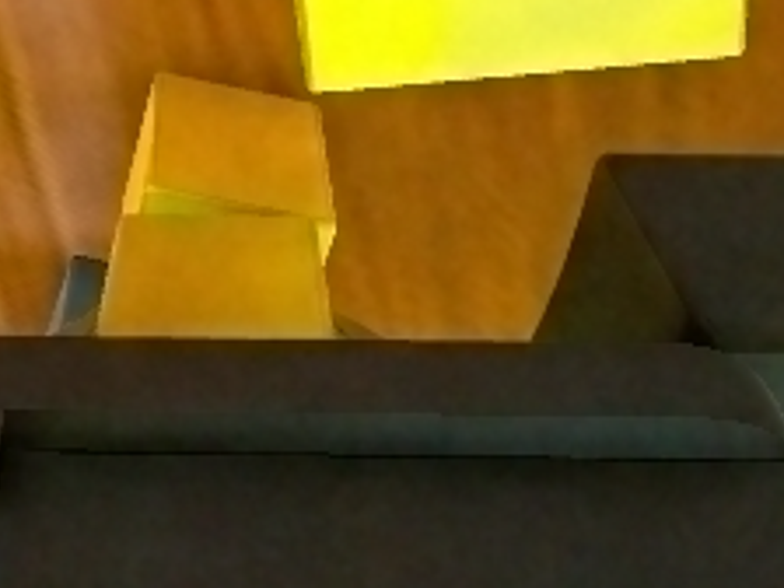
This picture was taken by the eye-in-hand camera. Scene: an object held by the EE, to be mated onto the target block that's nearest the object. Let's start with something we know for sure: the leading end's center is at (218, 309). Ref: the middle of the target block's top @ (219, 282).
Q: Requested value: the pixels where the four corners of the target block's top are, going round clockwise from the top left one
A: (144, 186), (340, 225), (290, 372), (105, 337)

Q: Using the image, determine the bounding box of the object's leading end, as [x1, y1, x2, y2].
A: [117, 211, 317, 405]

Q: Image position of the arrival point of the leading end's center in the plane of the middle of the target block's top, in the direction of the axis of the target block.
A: (218, 281)

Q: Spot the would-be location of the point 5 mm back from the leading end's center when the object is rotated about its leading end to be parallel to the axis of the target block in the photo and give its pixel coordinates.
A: (218, 337)

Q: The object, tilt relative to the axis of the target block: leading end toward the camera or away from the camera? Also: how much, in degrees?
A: Away, 13°

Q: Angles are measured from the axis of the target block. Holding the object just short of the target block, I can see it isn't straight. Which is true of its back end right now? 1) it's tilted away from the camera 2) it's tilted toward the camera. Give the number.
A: 2

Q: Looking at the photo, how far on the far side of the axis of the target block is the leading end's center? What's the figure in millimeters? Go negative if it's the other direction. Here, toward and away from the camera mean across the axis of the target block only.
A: -0.2

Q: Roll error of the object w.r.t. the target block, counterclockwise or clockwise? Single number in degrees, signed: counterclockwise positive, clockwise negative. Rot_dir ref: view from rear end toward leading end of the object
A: 14

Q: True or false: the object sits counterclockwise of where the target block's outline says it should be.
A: True.
